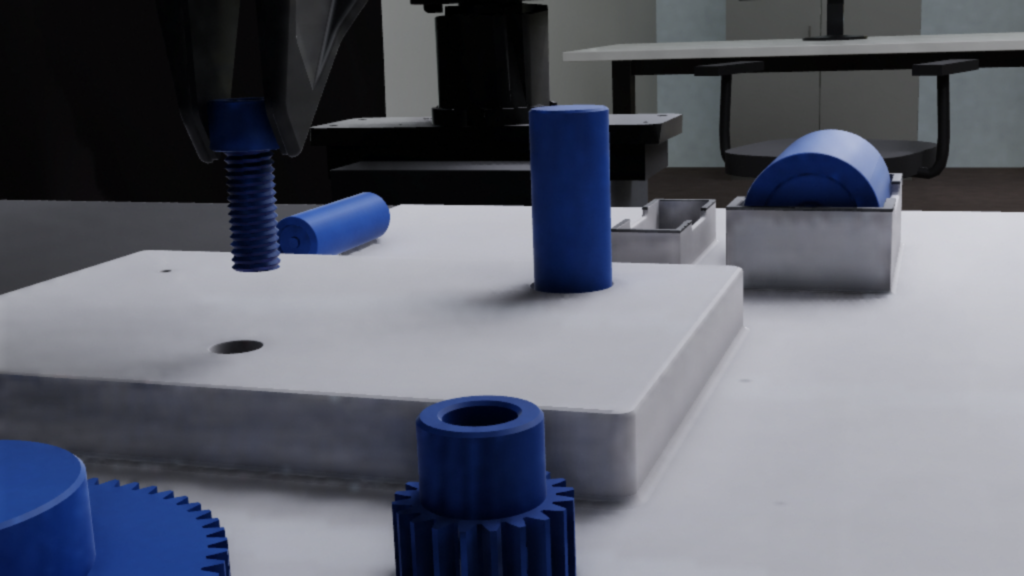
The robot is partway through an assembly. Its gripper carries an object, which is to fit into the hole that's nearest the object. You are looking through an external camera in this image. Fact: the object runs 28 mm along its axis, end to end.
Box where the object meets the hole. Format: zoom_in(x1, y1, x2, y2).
zoom_in(40, 80, 420, 460)
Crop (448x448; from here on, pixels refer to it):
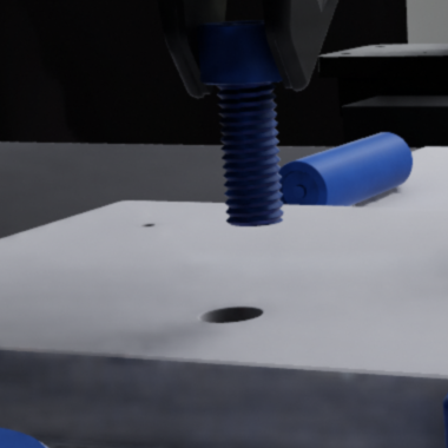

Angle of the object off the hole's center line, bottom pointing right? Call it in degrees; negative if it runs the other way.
-1

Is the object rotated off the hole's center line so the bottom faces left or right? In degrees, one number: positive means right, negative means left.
-1

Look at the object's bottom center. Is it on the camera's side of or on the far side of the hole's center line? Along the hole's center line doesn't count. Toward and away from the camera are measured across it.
Camera's side

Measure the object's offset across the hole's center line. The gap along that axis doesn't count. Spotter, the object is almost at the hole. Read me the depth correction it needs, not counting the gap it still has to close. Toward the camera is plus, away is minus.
-3 mm
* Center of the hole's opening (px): (231, 314)
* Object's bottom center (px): (255, 221)
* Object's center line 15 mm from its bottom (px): (248, 117)
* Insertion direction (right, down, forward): [0.04, 0.98, 0.21]
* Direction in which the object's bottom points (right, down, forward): [0.03, 0.98, 0.20]
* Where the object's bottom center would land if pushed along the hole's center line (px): (263, 316)
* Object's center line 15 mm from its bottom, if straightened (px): (247, 117)
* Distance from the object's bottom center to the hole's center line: 5 mm
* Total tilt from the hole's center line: 1°
